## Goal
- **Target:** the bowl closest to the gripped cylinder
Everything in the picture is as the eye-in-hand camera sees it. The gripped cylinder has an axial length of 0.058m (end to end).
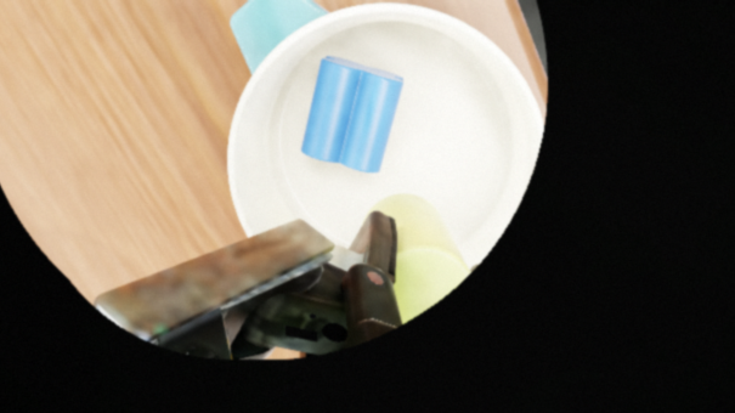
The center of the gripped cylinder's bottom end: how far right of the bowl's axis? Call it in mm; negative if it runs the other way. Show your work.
Leading end at (402, 233), bowl at (388, 175)
Gap along the axis ≈ 29.4 mm
Pushed straight in, it lands at (402, 211)
Its miss has a component of 13.7 px right
Scale that way ≈ 2.55 px/mm
Offset = 13.7 / 2.55 = 5.4 mm
Final answer: 5.4
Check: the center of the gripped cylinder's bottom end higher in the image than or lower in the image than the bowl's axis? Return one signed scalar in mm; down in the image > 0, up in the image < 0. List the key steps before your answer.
Leading end at (402, 233), bowl at (388, 175)
Gap along the axis ≈ 29.4 mm
Pushed straight in, it lands at (402, 211)
Its miss has a component of 35.8 px down in the image
Scale that way ≈ 2.48 px/mm
Offset = 35.8 / 2.48 = 14.4 mm
Final answer: 14.4
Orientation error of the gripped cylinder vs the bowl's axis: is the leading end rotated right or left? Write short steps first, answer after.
Leading end at (402, 233)
50 mm back along its center line: (419, 287)
If it were straight, that would be at (402, 287)
The difference has a component of 16.7 px right
At about 3.51 px/mm, that's 16.7 / 3.51 = 4.8 mm
Its rear end leans asin(4.8 / 50) = 6° that way, so its leading end points left
Final answer: Left
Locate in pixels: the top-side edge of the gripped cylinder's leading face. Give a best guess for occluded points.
(402, 192)
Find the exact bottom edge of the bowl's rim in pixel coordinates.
(390, 315)
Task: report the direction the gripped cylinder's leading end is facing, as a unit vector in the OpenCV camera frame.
[-0.11, -0.34, 0.93]
